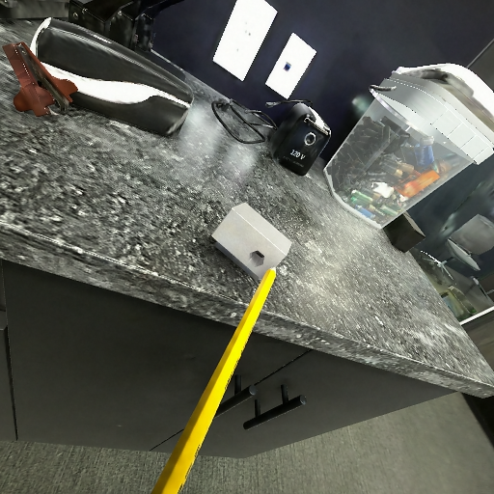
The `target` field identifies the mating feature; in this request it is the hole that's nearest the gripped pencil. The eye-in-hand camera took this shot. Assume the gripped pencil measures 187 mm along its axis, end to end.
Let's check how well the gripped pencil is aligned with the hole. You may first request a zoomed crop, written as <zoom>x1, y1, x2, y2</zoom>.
<zoom>230, 210, 330, 310</zoom>
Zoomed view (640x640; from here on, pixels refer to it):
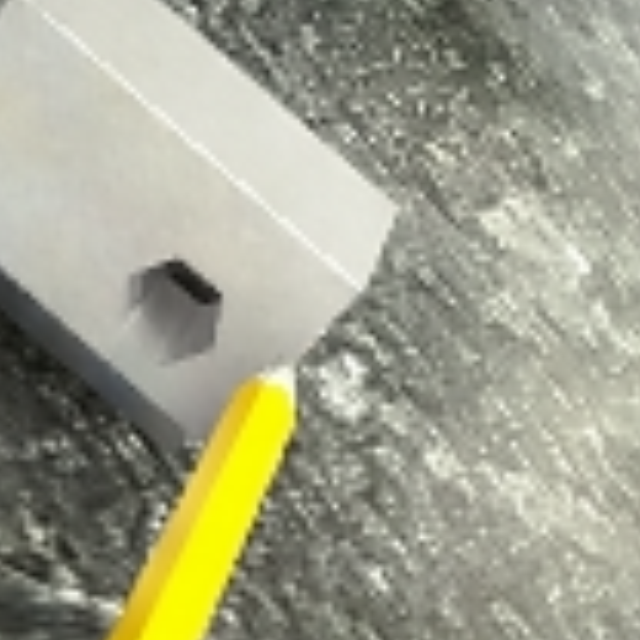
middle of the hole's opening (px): (169, 313)

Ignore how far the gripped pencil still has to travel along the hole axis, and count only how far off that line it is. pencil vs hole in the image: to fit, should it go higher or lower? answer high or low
high
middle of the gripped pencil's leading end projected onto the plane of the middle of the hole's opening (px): (289, 356)
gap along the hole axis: 2.0 mm
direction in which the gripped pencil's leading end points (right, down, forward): [0.32, -0.41, 0.85]

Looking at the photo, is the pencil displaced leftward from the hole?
No

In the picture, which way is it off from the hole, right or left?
right
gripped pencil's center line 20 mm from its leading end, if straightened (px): (253, 429)

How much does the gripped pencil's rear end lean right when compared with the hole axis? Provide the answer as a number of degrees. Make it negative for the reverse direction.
-3

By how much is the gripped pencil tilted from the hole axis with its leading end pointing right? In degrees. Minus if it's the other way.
+3
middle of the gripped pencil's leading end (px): (286, 362)

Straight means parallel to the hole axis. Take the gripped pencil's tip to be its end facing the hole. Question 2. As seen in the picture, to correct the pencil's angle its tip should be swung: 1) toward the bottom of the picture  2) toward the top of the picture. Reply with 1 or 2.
1

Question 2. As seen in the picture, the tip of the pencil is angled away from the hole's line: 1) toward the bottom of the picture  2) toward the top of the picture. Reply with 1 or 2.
2
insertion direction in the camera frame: [0.27, -0.28, 0.92]
